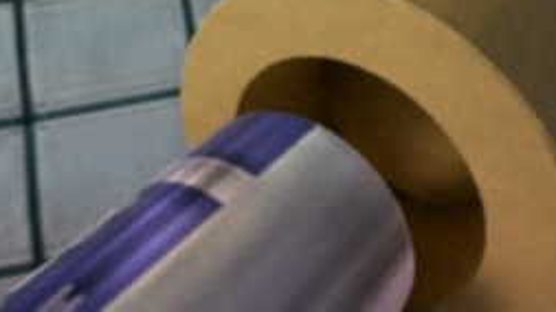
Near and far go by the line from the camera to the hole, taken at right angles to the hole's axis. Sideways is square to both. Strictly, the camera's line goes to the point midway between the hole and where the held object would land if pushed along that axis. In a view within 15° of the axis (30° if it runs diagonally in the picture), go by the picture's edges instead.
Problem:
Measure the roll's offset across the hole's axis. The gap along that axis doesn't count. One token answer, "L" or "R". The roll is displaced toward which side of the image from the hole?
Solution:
L
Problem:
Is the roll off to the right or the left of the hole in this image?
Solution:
The left
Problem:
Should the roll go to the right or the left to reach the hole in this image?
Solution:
The right
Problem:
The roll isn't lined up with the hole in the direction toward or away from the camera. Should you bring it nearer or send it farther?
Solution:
Nearer
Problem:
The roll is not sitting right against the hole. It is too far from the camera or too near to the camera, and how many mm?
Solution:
Too far from the camera, by 9 mm.
